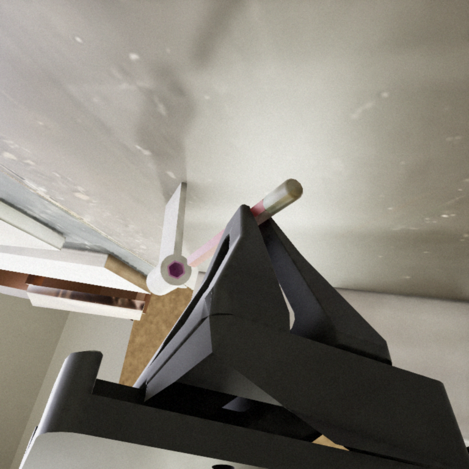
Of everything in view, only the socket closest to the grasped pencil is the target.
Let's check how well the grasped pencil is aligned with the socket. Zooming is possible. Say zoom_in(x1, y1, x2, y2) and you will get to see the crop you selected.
zoom_in(140, 220, 240, 320)
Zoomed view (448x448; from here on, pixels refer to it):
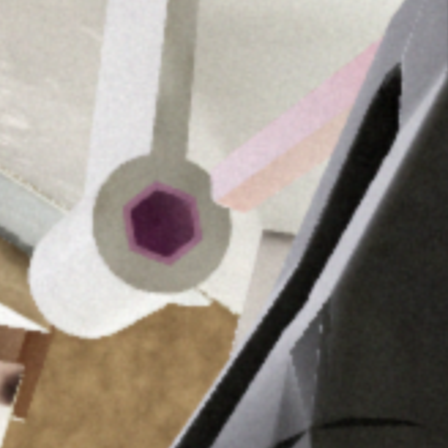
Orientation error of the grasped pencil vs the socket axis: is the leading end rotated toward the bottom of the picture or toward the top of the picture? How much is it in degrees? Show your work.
Leading end at (215, 199)
30 mm back along its center line: (290, 145)
If it were straight, that would be at (281, 152)
The difference has a component of 7.9 px toward the top of the picture
At about 8.02 px/mm, that's 7.9 / 8.02 = 1.0 mm
Its back end leans asin(1.0 / 30) = 2° that way, so its leading end points toward the bottom of the picture
Answer: Down, 2°
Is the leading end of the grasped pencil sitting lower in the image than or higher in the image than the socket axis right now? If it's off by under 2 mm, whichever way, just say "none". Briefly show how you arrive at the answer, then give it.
Leading end at (215, 199), socket at (162, 223)
Gap along the axis ≈ 20.7 mm
Pushed straight in, it lands at (178, 225)
Its miss has a component of 1.2 px toward the bottom of the picture
Scale that way ≈ 6.69 px/mm
Offset = 1.2 / 6.69 = 0.2 mm
Answer: none
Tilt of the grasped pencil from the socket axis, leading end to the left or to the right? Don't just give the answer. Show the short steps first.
Leading end at (215, 199)
30 mm back along its center line: (290, 145)
If it were straight, that would be at (281, 152)
The difference has a component of 8.8 px to the right
At about 7.9 px/mm, that's 8.8 / 7.9 = 1.1 mm
Its back end leans asin(1.1 / 30) = 2° that way, so its leading end points to the left
Answer: Left
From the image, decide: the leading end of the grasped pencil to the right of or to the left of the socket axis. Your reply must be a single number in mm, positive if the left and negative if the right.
-2.3
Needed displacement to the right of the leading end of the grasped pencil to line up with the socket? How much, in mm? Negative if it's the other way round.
-2.3
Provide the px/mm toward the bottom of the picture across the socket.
6.7
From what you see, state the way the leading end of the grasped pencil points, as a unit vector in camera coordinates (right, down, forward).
[-0.41, 0.29, 0.87]
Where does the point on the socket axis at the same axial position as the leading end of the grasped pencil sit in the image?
(199, 196)
